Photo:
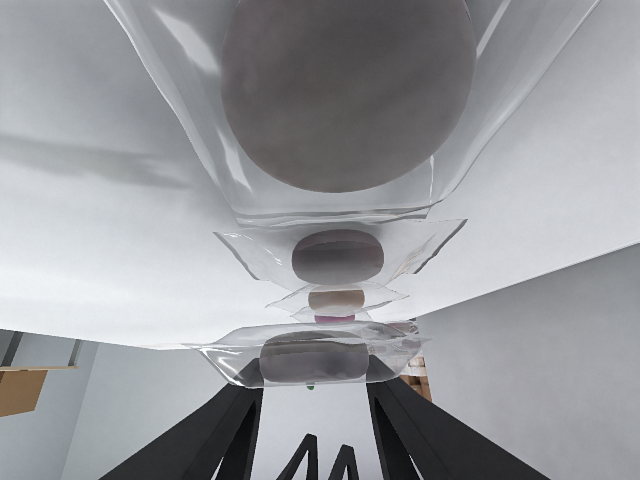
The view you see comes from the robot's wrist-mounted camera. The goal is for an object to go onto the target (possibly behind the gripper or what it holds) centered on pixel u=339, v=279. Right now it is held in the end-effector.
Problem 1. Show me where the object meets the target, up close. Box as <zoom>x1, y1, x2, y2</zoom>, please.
<zoom>130, 100, 510, 480</zoom>
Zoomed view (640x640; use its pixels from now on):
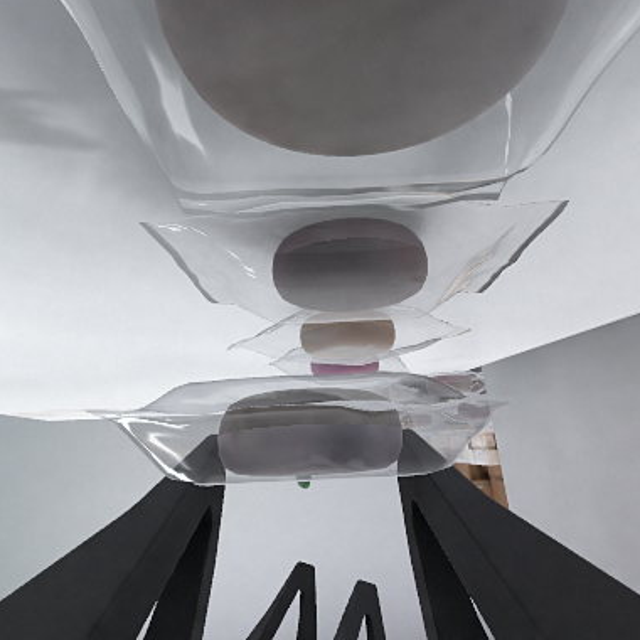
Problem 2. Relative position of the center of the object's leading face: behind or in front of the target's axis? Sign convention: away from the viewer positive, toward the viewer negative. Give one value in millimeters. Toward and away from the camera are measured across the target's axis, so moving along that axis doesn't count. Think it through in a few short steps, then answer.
Leading end at (309, 393), target at (352, 302)
Gap along the axis ≈ 22.0 mm
Pushed straight on, it lands at (306, 304)
Its miss has a component of 0.6 px toward the viewer
Scale that way ≈ 1.07 px/mm
Offset = 0.6 / 1.07 = 0.6 mm
Answer: -0.6
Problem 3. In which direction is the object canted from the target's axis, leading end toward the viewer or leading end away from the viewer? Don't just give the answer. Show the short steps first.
If it were straight, the object would be seen about 85° from end-on
It's seen about 80° from end-on
Its rear end leans 85 - 80 = 5° toward the viewer, so its leading end points away from the viewer
Answer: Away
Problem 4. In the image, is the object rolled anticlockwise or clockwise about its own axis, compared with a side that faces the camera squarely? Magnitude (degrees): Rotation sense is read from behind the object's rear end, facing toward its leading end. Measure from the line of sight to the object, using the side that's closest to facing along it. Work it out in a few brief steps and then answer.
Across its leading end, its midline runs from (203, 397) to (414, 388)
Square to the camera, that would run from (202, 397) to (413, 389)
So it's rolled about 2° anticlockwise
Answer: Anticlockwise, 2 degrees
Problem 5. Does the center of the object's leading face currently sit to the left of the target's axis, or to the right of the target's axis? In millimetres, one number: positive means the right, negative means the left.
-12.0
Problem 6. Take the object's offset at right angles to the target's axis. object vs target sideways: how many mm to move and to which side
12.0 mm, right
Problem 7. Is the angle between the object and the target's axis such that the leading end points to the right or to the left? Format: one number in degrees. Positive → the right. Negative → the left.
0
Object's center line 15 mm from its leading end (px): (310, 463)
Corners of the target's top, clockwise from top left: (244, 274), (470, 263), (425, 321), (272, 328)
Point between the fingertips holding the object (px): (311, 453)
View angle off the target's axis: 74 degrees
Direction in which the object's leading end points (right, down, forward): [-0.04, -0.87, 0.48]
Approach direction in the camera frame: [-0.04, -0.91, 0.42]
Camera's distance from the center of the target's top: 11.9 cm
